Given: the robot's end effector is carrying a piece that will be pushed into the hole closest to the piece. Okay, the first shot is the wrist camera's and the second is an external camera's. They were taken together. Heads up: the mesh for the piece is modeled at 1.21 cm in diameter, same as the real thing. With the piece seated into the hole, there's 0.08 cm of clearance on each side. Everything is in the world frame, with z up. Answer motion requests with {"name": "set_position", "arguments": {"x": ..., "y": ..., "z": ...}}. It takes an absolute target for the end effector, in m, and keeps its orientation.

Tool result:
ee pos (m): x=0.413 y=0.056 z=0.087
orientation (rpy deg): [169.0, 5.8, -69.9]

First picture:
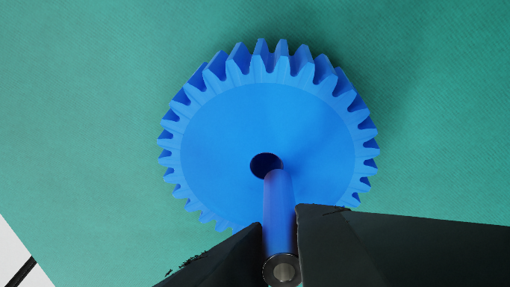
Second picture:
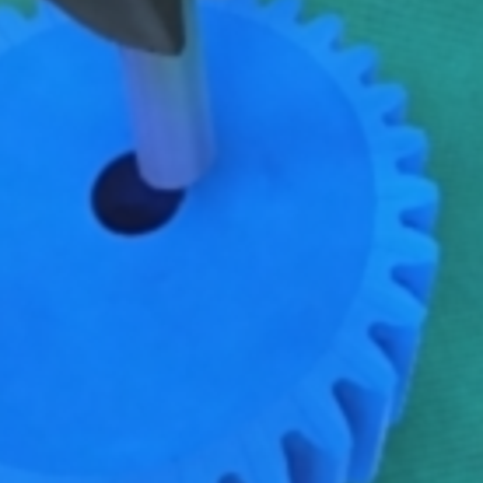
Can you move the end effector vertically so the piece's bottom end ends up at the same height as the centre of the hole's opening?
{"name": "set_position", "arguments": {"x": 0.413, "y": 0.056, "z": 0.081}}

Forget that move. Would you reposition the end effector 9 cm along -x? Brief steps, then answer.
Now at x=0.413 y=0.056 z=0.087
Move by x=-0.090 y=0.000 z=0.000
x: 0.413 - 0.090 = 0.323
y: 0.056 + 0.000 = 0.056
z: 0.087 + 0.000 = 0.087
So: {"name": "set_position", "arguments": {"x": 0.323, "y": 0.056, "z": 0.087}}
